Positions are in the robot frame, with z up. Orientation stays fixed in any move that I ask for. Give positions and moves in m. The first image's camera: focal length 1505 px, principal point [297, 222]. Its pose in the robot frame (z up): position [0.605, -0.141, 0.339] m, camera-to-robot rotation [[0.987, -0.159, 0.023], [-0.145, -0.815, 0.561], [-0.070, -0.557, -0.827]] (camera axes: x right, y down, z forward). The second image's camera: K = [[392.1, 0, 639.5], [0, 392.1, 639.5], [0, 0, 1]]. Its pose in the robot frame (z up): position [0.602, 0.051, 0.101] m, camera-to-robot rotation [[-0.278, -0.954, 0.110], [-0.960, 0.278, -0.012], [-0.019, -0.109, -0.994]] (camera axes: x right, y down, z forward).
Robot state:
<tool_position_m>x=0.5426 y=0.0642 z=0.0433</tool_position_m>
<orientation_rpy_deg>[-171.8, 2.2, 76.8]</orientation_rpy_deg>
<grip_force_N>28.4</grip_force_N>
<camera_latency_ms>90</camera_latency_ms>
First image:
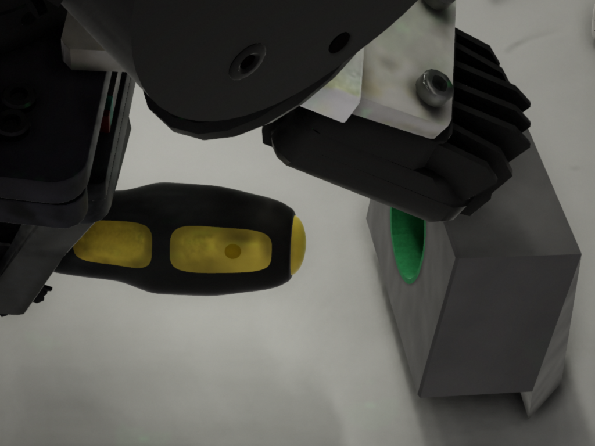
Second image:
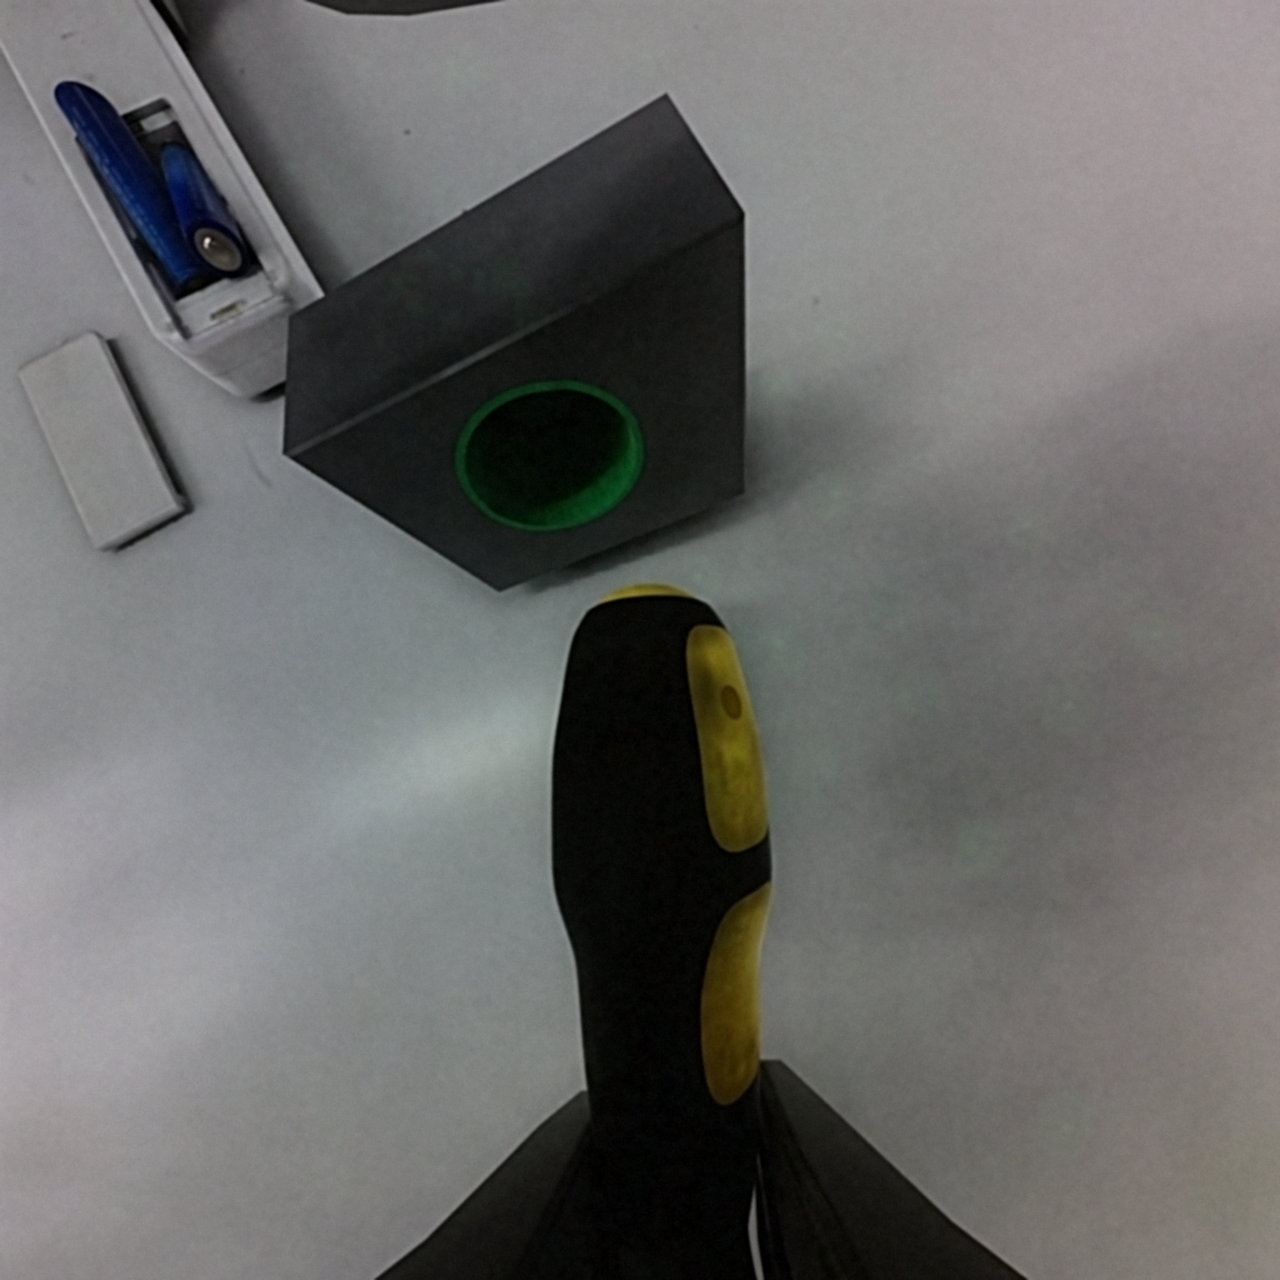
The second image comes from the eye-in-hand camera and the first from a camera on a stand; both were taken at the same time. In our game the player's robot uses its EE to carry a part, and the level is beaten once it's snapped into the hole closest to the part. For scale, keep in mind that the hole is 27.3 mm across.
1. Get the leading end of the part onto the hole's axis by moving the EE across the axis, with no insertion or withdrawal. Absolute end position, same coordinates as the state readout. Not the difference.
x=0.5419 y=0.0724 z=0.0402
